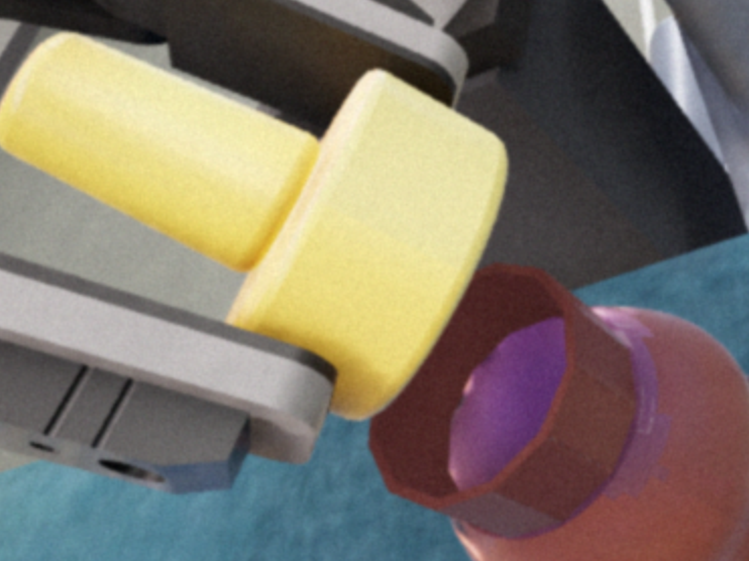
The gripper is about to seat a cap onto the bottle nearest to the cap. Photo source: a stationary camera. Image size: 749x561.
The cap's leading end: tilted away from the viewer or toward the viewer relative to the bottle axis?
Toward

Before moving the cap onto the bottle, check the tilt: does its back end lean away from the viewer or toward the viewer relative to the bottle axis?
Away

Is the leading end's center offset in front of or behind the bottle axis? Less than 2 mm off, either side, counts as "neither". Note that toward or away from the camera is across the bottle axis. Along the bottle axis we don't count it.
Behind

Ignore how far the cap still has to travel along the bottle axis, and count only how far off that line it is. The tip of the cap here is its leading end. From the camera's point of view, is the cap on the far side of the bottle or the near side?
The far side
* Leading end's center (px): [431, 277]
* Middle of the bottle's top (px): [466, 376]
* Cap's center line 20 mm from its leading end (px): [283, 206]
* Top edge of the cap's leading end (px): [500, 142]
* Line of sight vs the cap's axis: 78°
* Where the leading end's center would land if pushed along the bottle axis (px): [479, 310]
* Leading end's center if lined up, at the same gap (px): [414, 345]
